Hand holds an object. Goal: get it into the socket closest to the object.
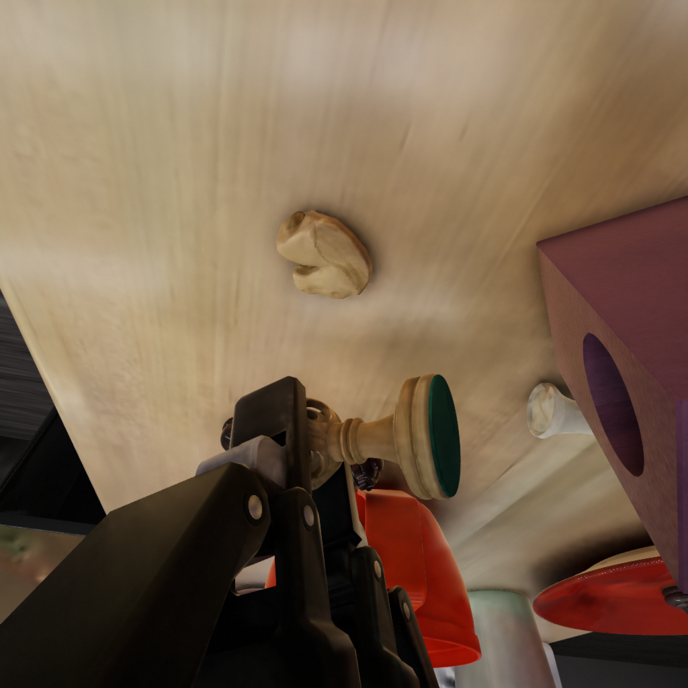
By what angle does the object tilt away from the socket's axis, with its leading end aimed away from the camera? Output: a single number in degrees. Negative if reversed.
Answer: -6
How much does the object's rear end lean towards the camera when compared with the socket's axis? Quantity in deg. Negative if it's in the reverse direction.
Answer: -6
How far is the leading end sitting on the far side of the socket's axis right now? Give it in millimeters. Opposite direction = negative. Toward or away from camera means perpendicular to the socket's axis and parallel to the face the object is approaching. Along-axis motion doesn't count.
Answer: -8
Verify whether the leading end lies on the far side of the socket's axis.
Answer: no
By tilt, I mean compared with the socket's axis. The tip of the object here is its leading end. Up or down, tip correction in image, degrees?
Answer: Up 6°
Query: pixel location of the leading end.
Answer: (448, 433)
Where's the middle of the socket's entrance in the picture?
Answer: (609, 401)
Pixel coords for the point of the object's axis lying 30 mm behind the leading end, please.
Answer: (343, 440)
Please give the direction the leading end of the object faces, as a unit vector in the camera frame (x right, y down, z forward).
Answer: [0.89, -0.16, -0.44]
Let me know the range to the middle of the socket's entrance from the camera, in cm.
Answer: 11.7 cm
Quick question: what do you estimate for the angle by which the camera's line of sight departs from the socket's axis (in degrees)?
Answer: 77°
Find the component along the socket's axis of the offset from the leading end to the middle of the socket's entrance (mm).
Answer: 38 mm
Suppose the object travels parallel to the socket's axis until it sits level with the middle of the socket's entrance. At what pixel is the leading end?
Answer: (619, 402)
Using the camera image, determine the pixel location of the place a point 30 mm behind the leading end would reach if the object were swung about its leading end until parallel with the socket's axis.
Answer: (339, 452)
